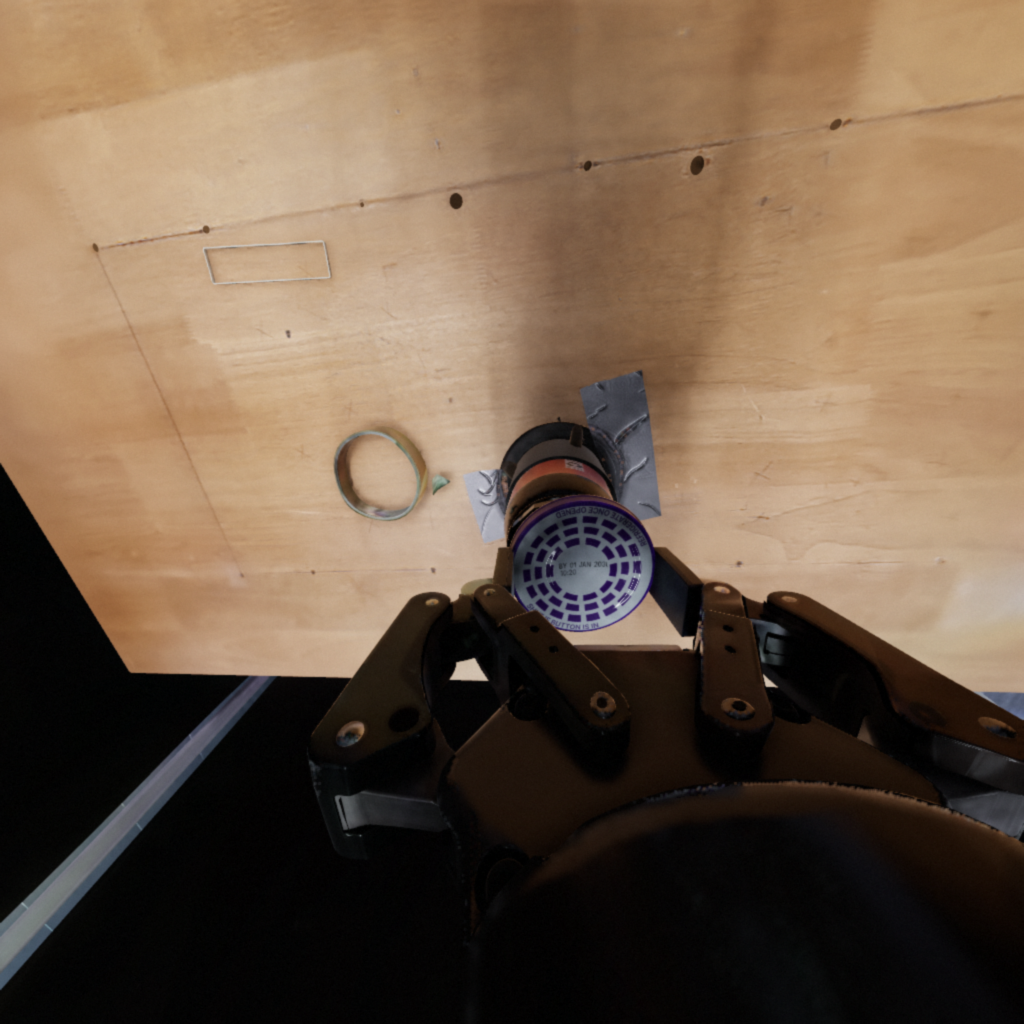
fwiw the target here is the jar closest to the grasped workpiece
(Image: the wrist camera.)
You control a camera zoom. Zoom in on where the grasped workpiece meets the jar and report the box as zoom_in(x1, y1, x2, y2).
zoom_in(460, 370, 760, 670)
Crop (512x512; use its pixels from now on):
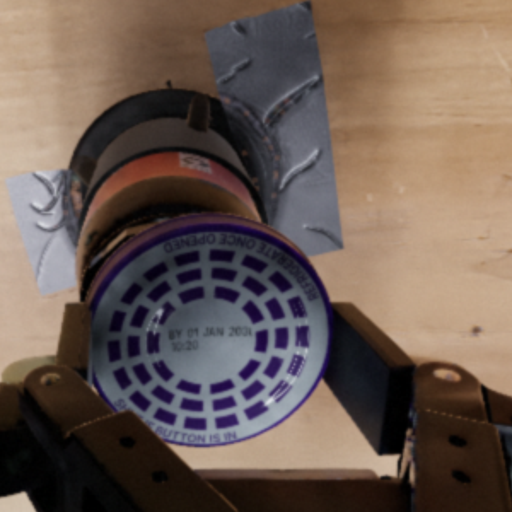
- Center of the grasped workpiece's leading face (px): (202, 329)
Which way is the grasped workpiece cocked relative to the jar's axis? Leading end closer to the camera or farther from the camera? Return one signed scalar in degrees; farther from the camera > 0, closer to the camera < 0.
1.7
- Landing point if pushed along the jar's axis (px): (198, 296)
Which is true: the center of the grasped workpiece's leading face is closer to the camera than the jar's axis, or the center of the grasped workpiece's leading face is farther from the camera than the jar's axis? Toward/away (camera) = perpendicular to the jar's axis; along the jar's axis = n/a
Closer
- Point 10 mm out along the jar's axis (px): (174, 332)
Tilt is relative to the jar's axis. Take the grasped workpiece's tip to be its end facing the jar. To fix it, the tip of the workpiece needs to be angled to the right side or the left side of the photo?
It needs to be angled to the right side.
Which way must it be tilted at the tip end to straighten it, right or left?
right
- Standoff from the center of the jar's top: 20.4 mm
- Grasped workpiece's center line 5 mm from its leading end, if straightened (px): (204, 338)
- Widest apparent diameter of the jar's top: 196 px
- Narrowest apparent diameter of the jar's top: 169 px
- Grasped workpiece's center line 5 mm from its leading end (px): (206, 338)
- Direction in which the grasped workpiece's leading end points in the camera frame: [0.01, -0.33, 0.95]
